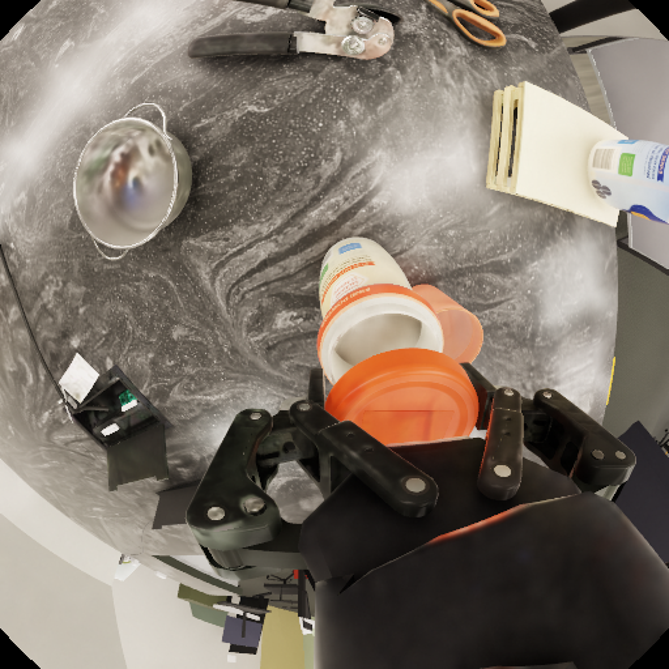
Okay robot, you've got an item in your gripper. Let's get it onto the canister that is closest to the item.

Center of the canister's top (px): [386, 363]
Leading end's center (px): [399, 412]
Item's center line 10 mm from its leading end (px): [403, 426]
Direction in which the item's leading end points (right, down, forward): [-0.03, -0.48, 0.87]
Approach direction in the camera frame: [-0.04, -0.49, 0.87]
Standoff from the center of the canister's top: 31.2 mm
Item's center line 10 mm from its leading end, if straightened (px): [404, 427]
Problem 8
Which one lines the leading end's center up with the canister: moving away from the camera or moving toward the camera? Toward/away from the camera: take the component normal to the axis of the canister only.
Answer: Toward
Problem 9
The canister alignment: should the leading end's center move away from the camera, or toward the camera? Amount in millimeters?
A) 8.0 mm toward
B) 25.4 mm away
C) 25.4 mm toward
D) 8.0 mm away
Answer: A
